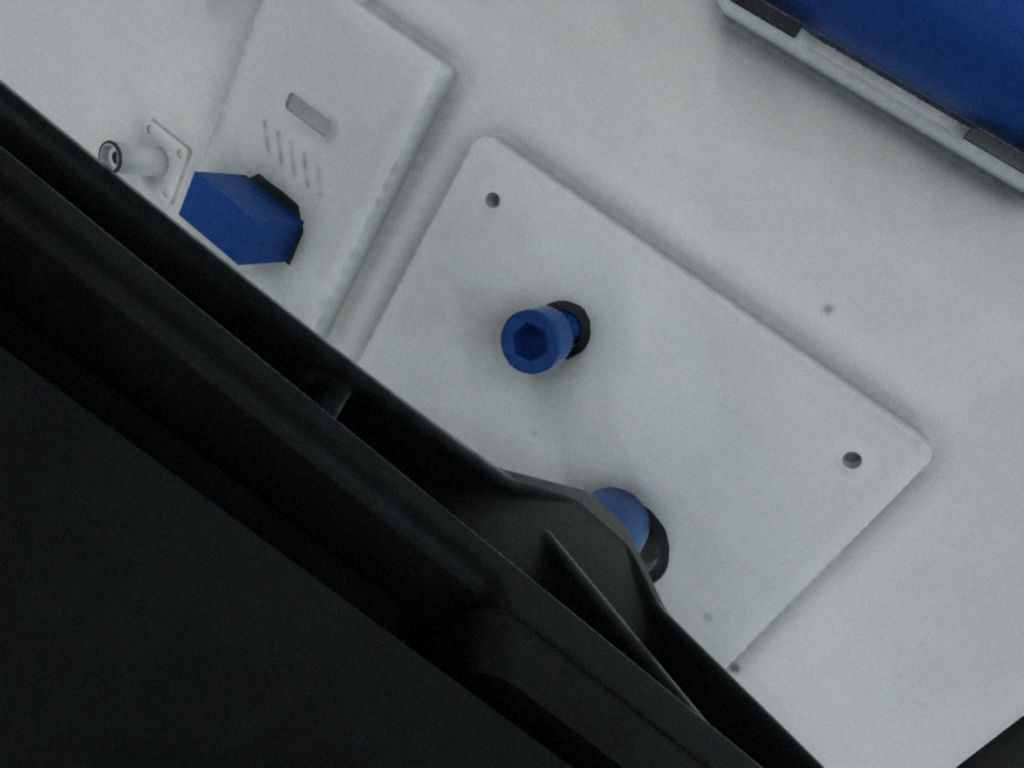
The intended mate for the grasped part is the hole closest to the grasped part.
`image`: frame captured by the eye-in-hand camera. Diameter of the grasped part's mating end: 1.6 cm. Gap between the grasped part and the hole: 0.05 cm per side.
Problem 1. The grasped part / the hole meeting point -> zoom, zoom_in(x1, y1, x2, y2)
zoom_in(470, 410, 710, 650)
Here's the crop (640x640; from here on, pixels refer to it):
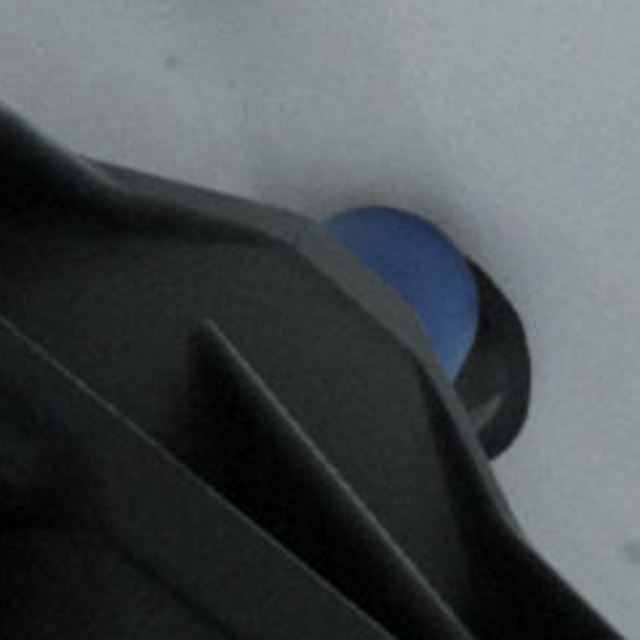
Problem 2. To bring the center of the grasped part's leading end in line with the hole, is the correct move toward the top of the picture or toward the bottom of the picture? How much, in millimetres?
5.8 mm down
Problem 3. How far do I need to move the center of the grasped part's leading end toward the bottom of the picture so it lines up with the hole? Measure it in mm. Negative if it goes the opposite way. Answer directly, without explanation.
5.8
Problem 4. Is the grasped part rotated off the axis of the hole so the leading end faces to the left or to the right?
Left
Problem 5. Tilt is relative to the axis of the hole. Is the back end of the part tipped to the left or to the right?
right
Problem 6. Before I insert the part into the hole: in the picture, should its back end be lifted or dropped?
Dropped
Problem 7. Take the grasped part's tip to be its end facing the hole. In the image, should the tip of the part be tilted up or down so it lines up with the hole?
up
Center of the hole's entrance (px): (402, 357)
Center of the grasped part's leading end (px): (381, 299)
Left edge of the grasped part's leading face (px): (286, 286)
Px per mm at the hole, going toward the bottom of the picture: 11.2
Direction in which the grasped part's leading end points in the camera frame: [0.33, -0.11, 0.94]
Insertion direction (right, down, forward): [0.41, -0.20, 0.89]
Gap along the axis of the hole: 2.0 mm
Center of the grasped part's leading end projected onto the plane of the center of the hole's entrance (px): (388, 290)
